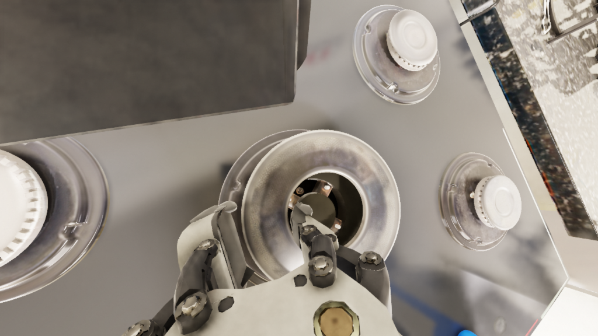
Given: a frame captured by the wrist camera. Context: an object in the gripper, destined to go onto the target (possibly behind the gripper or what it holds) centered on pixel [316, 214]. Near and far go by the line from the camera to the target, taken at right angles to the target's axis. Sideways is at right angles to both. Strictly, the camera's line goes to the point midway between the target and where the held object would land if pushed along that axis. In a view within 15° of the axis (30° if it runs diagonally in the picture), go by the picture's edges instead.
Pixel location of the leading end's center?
[326, 211]

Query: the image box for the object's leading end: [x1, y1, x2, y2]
[241, 130, 398, 294]

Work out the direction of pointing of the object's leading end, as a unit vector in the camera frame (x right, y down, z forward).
[-0.18, 0.03, 0.98]

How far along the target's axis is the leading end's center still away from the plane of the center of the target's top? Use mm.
Hard to tell at this size: about 11 to 30 mm. A closer look would settle it.

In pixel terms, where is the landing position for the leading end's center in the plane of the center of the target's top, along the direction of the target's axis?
[317, 208]

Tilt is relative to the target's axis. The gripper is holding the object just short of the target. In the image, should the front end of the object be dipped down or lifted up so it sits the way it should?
down

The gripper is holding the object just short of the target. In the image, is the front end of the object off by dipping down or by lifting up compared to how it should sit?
up

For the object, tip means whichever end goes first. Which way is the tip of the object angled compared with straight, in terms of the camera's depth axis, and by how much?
Away from the camera, 3°

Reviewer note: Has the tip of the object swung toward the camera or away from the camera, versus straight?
The tip has swung 3° away from the camera.
